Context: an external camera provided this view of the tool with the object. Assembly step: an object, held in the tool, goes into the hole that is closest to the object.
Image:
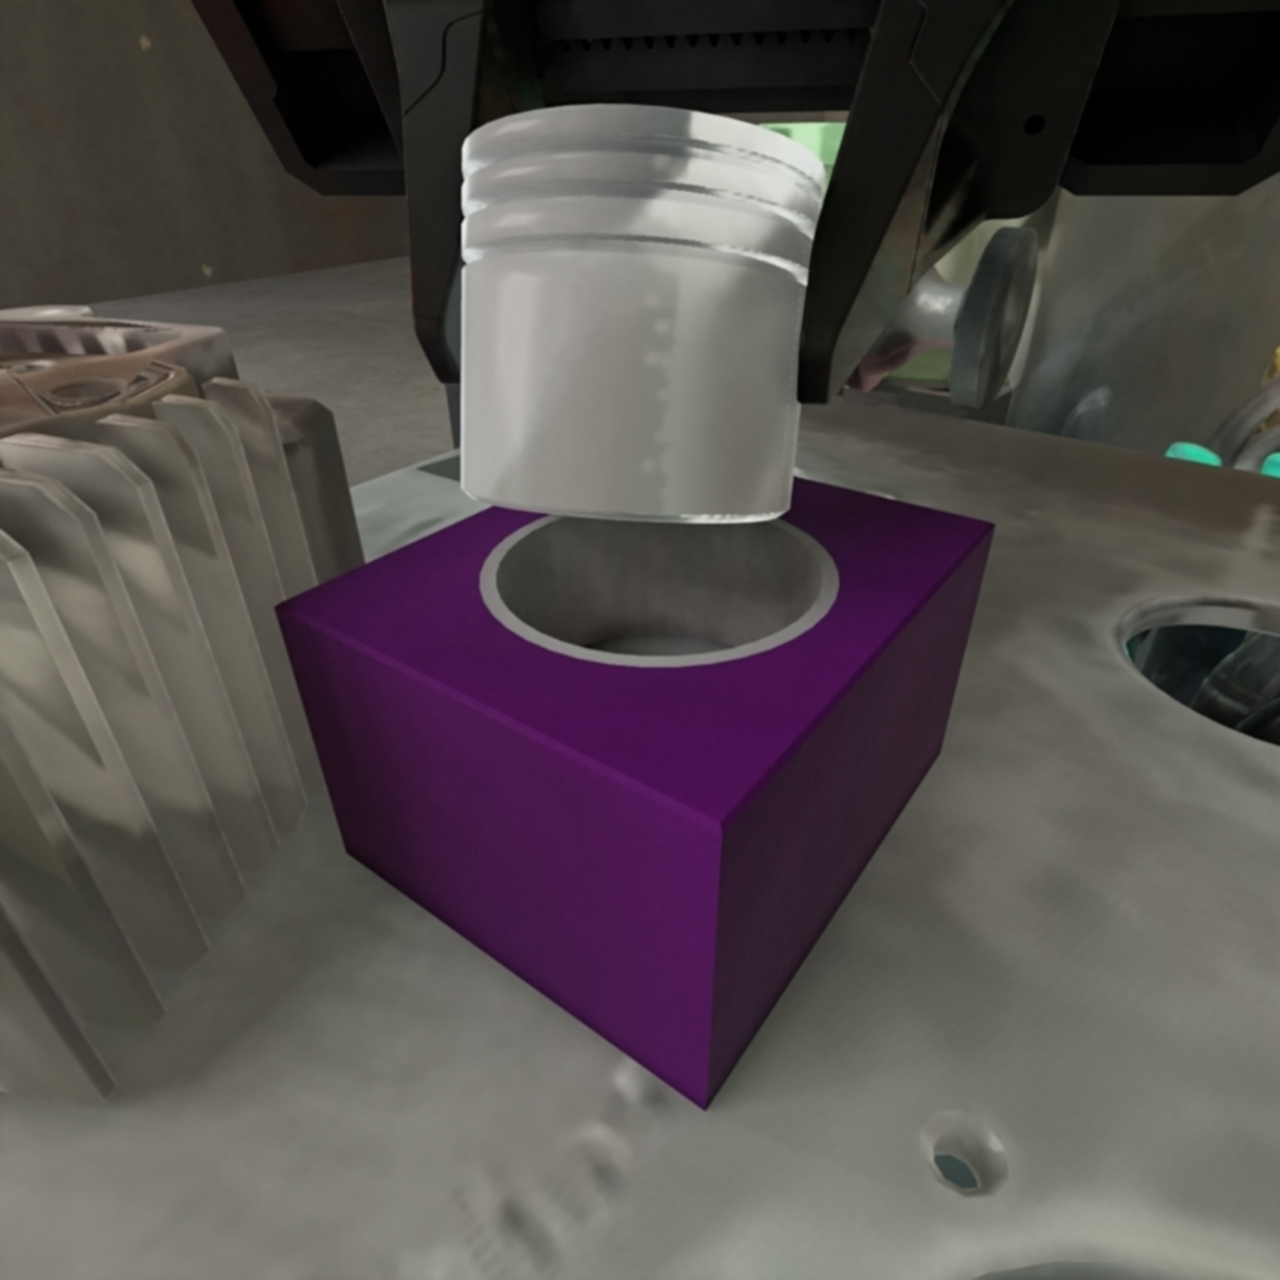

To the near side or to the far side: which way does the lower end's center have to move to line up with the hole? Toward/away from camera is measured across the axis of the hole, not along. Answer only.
near side
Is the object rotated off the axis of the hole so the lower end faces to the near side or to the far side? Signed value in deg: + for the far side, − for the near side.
-18
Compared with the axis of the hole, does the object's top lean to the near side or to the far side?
far side
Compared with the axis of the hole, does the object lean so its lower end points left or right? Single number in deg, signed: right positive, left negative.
-4
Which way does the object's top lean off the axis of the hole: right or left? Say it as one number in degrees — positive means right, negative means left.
4
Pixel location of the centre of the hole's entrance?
(658,566)
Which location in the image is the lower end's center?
(626,502)
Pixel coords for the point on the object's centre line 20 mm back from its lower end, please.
(634,350)
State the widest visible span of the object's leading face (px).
328 px
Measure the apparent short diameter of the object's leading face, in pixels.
31 px
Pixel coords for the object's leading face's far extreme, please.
(625,490)
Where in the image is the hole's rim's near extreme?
(662,656)
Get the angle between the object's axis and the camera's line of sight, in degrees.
85°
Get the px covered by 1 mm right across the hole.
7.0
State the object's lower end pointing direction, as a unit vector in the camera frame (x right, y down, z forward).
[-0.06, 0.97, 0.25]
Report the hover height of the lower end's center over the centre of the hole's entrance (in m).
0.009 m
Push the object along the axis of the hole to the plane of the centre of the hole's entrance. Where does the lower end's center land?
(627,561)
